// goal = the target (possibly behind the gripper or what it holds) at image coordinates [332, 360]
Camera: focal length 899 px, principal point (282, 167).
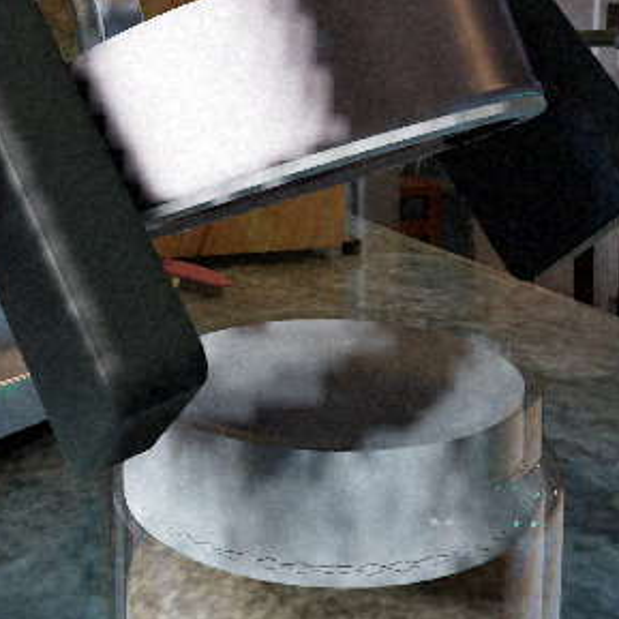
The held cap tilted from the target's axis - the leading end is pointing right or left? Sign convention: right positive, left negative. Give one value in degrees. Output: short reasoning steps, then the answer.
Leading end at (311, 186)
10 mm back along its center line: (279, 84)
If it were straight, that would be at (310, 78)
The difference has a component of 31.6 px left
At about 10.75 px/mm, that's 31.6 / 10.75 = 2.9 mm
Its rear end leans asin(2.9 / 10) = 17° that way, so its leading end points right
Final answer: +17

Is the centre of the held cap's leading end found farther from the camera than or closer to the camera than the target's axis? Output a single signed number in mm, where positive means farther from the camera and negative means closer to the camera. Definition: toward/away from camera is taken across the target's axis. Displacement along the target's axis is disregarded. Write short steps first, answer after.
Leading end at (311, 186), target at (332, 360)
Gap along the axis ≈ 17.5 mm
Pushed straight on, it lands at (312, 367)
Its miss has a component of 7.3 px closer to the camera
Scale that way ≈ 3.43 px/mm
Offset = 7.3 / 3.43 = 2.1 mm
Final answer: -2.1

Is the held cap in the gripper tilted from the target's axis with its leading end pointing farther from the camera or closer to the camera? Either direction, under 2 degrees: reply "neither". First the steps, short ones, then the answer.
If it were straight, the held cap would be seen about 82° from end-on
It's seen about 92° from end-on
Its rear end leans 92 - 82 = 10° farther from the camera, so its leading end points closer to the camera
Final answer: closer

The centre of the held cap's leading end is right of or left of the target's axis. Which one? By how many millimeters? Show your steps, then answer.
Leading end at (311, 186), target at (332, 360)
Gap along the axis ≈ 17.5 mm
Pushed straight on, it lands at (312, 367)
Its miss has a component of 19.9 px left
Scale that way ≈ 10.37 px/mm
Offset = 19.9 / 10.37 = 1.9 mm
Final answer: 1.9 mm left
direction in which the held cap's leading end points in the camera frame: [0.30, 0.95, -0.07]
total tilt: 20 degrees
